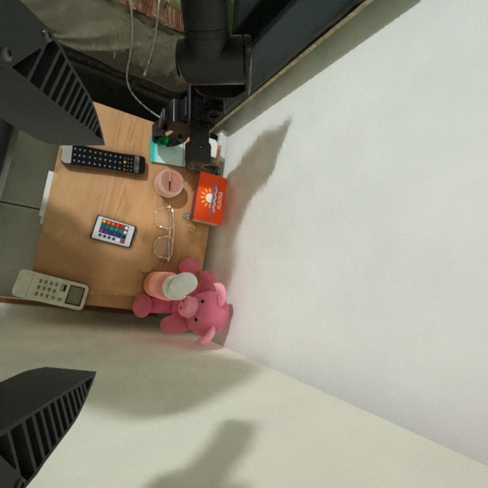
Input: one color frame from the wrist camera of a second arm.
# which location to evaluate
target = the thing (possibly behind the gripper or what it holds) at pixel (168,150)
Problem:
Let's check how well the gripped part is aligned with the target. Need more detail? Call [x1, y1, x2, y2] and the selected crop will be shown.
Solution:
[120, 80, 220, 180]
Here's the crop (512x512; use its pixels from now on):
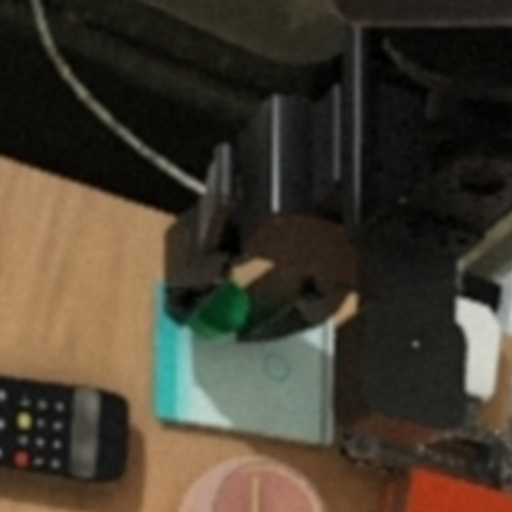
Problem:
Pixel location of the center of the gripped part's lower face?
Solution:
[207, 311]
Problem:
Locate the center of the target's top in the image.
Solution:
[246, 362]
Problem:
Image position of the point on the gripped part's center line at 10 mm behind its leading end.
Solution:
[216, 306]
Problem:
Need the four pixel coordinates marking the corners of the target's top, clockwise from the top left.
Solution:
[158, 279], [335, 312], [331, 442], [154, 415]
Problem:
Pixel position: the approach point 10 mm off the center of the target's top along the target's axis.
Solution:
[252, 357]
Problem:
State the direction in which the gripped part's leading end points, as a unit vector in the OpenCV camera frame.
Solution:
[-0.61, 0.05, 0.79]
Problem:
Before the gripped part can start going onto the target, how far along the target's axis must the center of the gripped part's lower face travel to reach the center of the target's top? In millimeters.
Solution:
Unclear at this size: about 0 to 60 mm. A closer look would settle it.
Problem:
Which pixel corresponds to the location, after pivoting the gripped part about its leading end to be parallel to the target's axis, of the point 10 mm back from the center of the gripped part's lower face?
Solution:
[213, 305]
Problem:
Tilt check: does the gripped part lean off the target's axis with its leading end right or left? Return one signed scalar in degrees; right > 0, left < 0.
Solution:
-9.0
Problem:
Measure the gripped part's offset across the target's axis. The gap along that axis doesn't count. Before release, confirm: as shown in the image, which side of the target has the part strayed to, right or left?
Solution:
Left
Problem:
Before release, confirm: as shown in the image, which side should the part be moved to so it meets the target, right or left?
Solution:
Right
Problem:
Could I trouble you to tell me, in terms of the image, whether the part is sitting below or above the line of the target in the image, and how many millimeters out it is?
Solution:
Above, 19.1 mm
